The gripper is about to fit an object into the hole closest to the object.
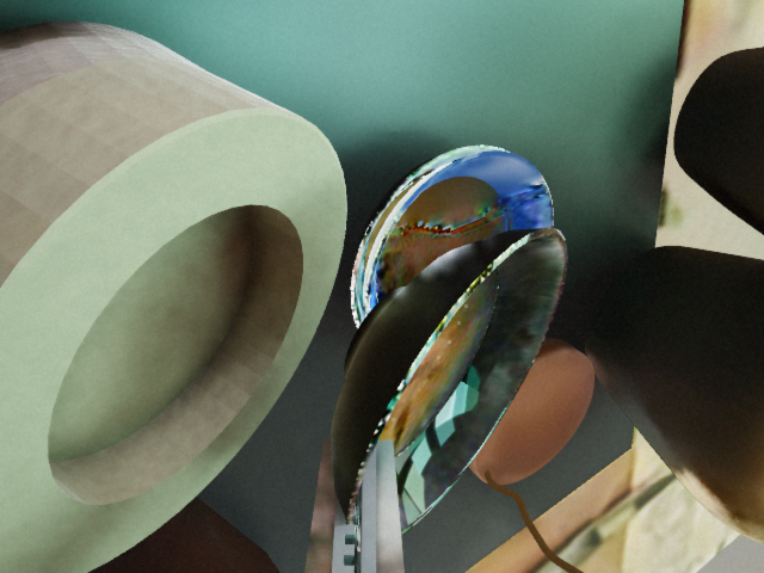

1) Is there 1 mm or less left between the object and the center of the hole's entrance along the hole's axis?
No
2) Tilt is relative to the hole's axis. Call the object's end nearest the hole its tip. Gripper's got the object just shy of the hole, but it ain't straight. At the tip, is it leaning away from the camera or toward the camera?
Away
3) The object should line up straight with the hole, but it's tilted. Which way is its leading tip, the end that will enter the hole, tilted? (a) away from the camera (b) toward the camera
a
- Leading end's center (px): (382, 337)
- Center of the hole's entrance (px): (199, 356)
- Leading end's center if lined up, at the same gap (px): (290, 417)
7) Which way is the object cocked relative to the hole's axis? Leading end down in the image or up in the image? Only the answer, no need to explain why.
Up
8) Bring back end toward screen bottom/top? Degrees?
Toward screen top, 3.2°
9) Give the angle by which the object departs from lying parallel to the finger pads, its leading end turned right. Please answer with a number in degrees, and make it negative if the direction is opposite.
-49.4
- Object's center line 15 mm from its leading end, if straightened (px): (433, 367)
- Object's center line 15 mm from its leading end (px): (430, 368)
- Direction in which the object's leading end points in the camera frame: [-0.76, -0.46, 0.45]
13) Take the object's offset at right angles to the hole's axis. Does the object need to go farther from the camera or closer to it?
Closer to the camera, by 27 mm.
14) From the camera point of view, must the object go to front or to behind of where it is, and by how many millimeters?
To front, 27 mm
